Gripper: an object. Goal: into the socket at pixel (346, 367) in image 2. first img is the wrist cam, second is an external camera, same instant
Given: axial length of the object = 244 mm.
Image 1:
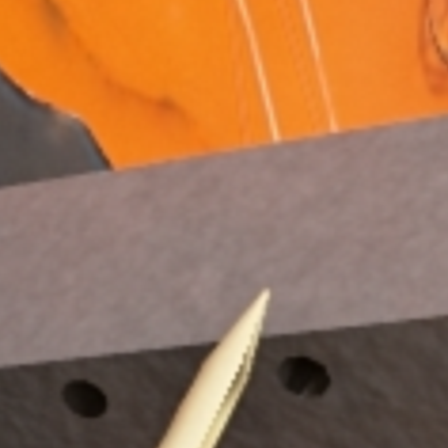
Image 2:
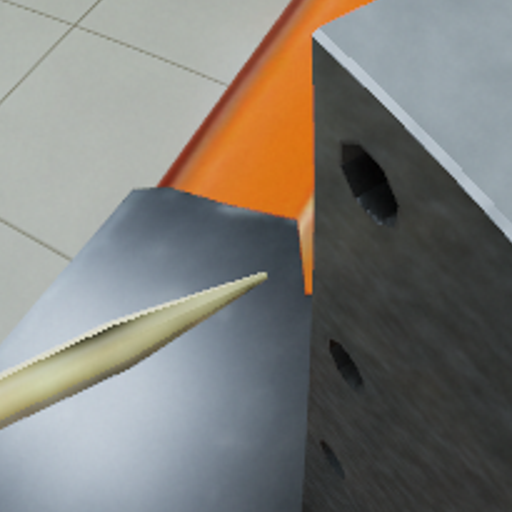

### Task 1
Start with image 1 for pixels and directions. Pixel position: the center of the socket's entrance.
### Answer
(304, 376)
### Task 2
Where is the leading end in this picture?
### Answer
(266, 292)
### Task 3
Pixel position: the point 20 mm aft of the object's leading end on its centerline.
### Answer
(211, 397)
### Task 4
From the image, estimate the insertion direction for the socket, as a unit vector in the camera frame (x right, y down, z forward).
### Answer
[0.34, -0.66, 0.67]
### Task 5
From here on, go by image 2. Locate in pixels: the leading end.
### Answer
(266, 275)
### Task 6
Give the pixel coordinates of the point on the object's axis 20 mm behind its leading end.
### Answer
(82, 362)
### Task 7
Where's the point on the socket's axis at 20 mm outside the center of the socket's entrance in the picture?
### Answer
(162, 478)
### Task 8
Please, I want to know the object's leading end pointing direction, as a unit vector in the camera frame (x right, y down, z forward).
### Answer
[0.90, -0.43, 0.01]
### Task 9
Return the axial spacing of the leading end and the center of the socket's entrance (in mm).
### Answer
1.0 mm
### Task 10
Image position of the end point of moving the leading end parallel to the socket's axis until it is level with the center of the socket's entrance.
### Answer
(274, 270)
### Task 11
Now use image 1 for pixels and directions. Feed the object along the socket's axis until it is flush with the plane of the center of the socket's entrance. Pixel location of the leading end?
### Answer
(268, 286)
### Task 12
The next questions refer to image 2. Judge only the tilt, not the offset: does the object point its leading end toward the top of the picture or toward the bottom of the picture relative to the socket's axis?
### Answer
down
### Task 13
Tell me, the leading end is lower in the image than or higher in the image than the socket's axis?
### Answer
higher
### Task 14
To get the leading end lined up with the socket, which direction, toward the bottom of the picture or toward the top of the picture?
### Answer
down
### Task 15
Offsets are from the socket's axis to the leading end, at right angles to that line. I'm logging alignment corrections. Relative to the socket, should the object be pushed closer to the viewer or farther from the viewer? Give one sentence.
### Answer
It should be pushed closer to the viewer.
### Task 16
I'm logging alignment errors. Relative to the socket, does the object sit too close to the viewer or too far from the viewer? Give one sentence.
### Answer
It sits too far from the viewer.
